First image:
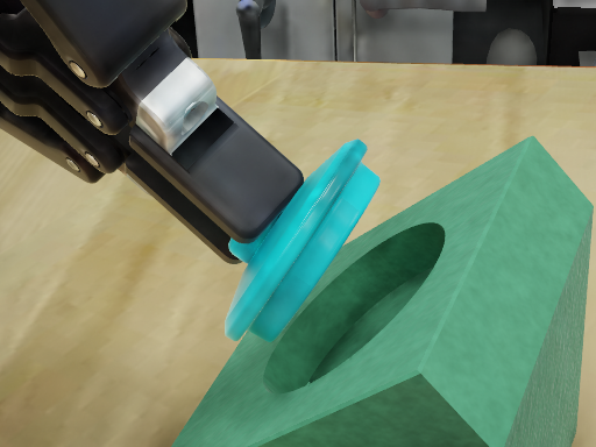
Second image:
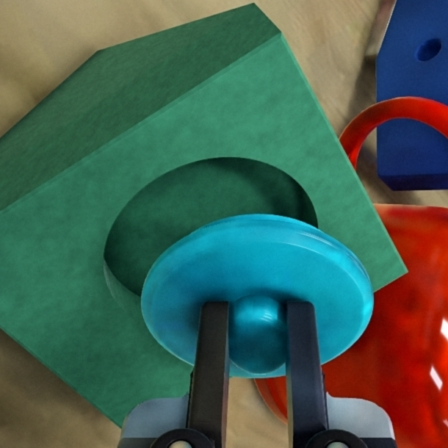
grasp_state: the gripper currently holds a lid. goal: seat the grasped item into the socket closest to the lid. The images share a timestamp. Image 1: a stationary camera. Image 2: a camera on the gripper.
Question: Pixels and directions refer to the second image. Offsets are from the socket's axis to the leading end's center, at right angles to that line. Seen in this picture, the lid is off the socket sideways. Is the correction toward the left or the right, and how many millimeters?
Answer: Toward the left, 7.6 mm

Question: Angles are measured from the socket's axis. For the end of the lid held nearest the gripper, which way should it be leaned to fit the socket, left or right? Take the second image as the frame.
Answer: right

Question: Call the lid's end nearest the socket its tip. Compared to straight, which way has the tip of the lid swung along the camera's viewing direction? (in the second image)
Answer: Toward the camera
